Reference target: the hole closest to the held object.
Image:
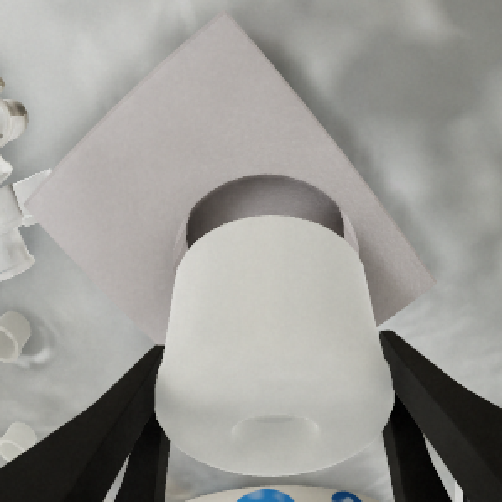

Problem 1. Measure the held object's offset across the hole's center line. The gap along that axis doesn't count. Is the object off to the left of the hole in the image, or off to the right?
It's off to the right.
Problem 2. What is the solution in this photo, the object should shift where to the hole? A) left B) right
A
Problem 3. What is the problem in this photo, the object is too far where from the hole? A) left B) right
B
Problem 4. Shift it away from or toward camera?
Toward
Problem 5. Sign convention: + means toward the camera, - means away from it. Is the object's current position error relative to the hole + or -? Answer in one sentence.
The error is -.
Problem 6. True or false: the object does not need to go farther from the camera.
True
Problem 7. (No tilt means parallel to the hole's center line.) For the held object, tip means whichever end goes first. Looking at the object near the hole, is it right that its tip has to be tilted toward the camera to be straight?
No
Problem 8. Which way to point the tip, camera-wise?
Away from the camera.
